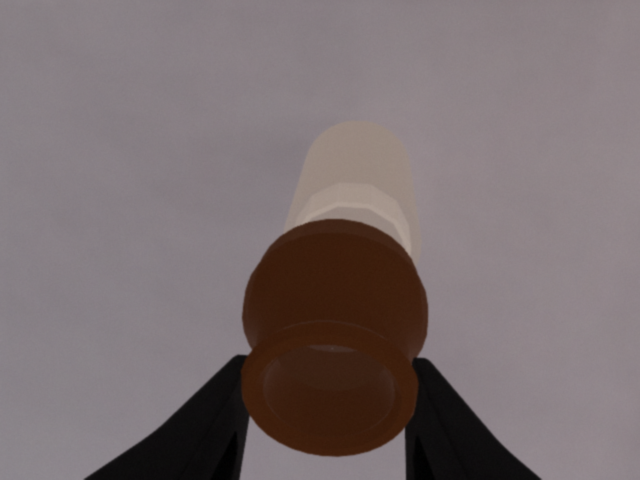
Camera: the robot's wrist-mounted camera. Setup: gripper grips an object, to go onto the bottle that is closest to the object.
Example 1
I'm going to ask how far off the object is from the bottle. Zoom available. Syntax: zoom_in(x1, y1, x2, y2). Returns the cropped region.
zoom_in(140, 80, 490, 430)
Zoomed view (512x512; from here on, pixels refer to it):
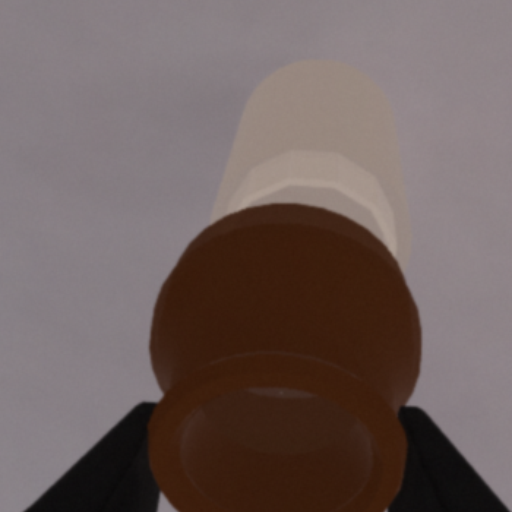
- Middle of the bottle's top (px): (307, 257)
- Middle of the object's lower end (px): (287, 308)
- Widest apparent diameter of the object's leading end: 239 px
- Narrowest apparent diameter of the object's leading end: 193 px
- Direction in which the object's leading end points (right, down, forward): [0.08, -0.51, 0.86]
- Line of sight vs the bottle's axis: 31°
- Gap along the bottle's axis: 27.6 mm
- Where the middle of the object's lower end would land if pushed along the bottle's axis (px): (296, 226)
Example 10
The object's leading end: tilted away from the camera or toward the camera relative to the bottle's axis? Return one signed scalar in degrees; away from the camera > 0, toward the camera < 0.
-1
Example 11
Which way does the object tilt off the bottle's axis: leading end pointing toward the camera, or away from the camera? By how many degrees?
Toward, 1°
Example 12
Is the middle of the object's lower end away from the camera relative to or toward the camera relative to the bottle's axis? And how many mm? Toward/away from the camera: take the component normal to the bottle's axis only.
Toward, 6.8 mm
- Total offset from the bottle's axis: 7.3 mm
